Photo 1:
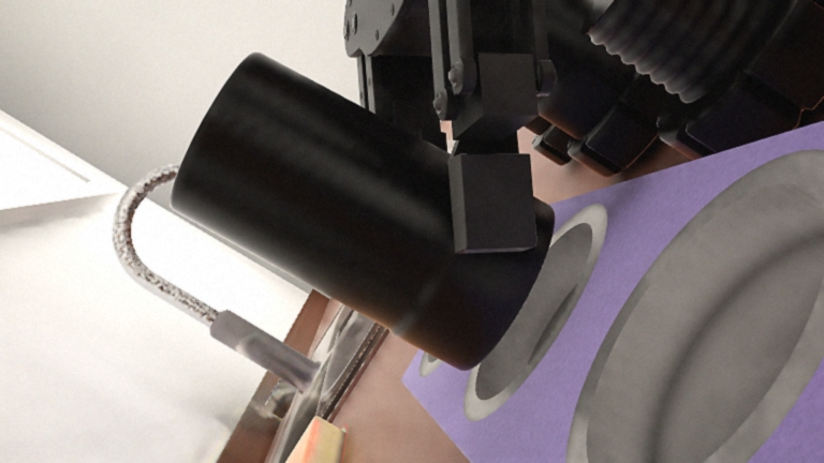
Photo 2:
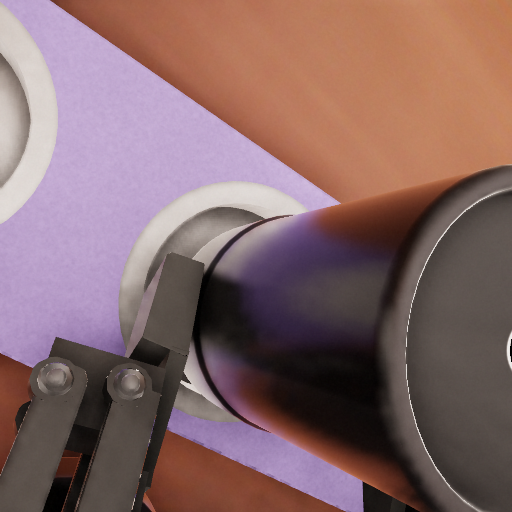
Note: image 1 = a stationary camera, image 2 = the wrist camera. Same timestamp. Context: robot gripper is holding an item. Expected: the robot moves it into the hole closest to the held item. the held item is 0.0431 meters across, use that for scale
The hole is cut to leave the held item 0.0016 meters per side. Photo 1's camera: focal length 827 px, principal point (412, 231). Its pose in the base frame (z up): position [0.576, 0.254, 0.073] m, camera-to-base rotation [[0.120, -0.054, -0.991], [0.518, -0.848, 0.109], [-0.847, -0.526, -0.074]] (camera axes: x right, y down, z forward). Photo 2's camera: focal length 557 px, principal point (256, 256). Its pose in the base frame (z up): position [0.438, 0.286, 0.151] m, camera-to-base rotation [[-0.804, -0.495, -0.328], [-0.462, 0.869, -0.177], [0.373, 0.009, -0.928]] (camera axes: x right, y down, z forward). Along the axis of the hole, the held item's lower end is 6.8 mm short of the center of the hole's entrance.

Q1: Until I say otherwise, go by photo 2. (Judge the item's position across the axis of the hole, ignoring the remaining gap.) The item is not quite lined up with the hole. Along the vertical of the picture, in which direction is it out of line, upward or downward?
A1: Downward

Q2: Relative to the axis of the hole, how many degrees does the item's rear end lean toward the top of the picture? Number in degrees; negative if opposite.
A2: 4

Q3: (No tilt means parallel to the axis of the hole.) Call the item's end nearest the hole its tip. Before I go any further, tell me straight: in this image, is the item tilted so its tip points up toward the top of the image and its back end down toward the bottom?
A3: No

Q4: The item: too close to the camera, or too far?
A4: Too far

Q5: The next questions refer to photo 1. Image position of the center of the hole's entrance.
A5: (531, 309)

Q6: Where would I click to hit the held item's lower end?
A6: (505, 288)

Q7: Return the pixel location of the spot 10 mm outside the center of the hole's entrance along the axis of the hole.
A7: (494, 286)

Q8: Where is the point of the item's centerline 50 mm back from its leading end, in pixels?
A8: (313, 184)

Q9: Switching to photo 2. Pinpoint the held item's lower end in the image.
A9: (263, 319)

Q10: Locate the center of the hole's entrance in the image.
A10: (240, 301)

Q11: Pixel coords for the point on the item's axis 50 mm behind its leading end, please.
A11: (398, 334)

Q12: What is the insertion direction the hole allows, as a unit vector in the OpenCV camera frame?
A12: [-0.37, -0.01, 0.93]

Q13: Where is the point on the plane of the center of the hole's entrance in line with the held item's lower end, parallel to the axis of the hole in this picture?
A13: (252, 315)

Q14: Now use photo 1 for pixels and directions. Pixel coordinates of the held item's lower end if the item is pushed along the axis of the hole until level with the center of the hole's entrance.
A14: (529, 303)
